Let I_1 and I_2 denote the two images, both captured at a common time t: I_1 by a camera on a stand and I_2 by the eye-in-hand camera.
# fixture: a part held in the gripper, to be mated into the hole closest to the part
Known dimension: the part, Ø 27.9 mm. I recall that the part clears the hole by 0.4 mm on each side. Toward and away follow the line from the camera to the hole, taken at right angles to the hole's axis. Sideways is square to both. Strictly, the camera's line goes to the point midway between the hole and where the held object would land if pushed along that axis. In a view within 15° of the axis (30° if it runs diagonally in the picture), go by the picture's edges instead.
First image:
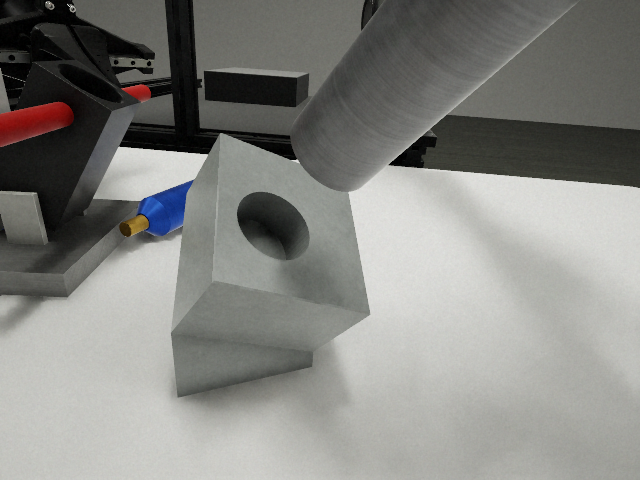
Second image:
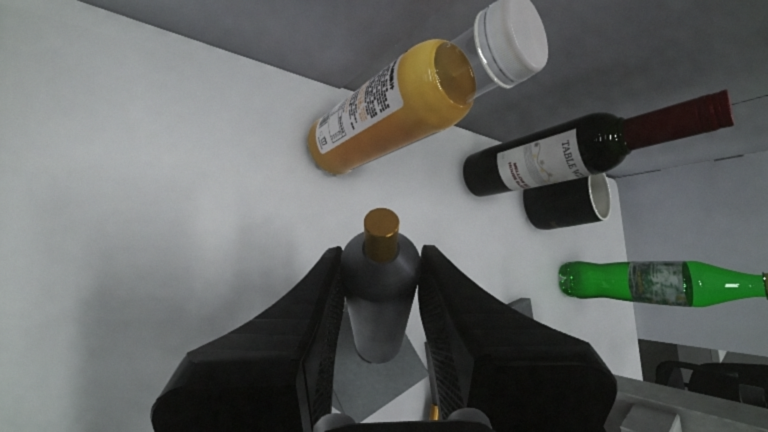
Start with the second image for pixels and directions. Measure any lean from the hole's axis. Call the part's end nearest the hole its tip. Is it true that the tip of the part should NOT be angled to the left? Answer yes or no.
no
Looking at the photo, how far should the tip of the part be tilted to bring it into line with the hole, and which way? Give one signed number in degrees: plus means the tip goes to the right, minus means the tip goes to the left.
-2°
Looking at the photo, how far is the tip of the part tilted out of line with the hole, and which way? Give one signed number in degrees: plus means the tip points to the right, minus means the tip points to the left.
2°
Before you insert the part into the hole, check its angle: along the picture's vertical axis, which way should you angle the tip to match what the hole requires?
Up
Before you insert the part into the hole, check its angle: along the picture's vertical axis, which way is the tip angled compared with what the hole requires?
Down
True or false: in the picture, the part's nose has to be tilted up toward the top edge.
True
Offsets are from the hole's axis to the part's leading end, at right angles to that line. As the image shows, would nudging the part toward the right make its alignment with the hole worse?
Yes
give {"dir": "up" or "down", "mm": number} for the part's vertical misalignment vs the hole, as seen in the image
{"dir": "down", "mm": 2}
